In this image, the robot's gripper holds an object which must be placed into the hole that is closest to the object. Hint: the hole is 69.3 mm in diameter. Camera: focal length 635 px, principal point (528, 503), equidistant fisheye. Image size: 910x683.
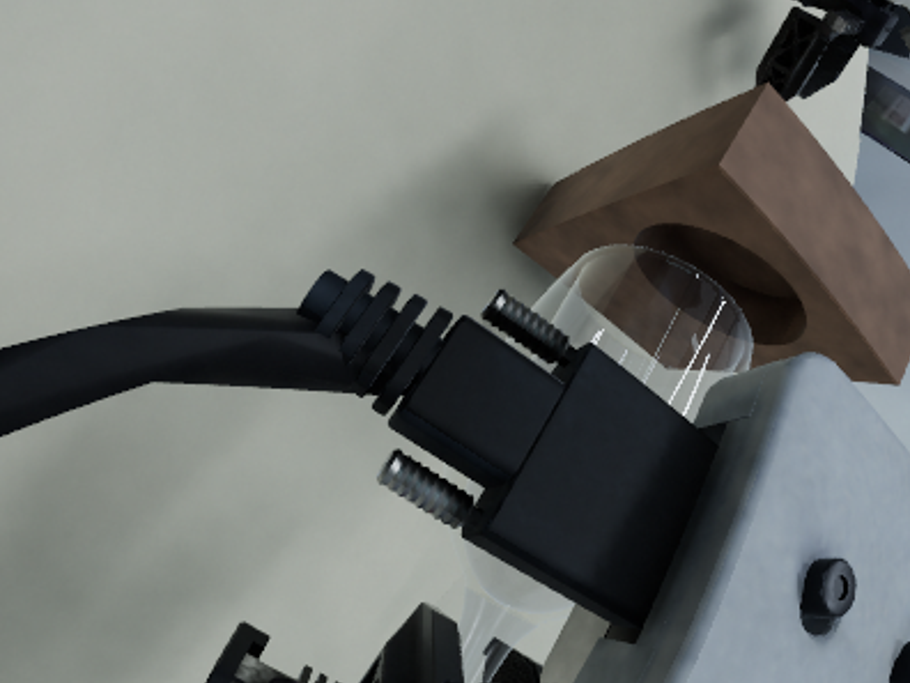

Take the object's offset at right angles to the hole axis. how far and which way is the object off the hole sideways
12.0 mm left

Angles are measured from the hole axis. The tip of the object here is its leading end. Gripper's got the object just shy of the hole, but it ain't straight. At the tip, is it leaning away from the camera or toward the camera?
Away

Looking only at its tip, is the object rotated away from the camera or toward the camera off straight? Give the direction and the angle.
Away from the camera, 10°

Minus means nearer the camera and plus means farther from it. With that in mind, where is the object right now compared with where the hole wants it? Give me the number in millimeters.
-33.0 mm

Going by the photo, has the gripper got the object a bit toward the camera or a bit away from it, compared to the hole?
A bit toward the camera, 33.0 mm.

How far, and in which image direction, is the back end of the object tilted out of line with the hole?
2° to the right

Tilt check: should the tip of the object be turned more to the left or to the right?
right
